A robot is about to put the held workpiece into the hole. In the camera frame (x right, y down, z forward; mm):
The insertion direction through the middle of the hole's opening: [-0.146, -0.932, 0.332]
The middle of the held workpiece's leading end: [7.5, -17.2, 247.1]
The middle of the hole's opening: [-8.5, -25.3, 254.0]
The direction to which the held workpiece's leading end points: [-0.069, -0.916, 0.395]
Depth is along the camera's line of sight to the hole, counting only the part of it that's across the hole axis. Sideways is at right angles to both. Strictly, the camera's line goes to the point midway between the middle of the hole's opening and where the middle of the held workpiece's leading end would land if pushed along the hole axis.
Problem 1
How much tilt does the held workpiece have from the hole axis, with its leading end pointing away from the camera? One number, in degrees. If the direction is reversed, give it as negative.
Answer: 4.0
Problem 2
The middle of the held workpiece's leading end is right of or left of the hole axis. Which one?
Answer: right
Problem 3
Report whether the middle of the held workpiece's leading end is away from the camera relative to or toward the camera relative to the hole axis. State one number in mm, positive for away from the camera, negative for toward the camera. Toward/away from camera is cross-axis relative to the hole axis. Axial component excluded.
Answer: -2.8
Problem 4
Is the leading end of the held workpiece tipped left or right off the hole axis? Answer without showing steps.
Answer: right
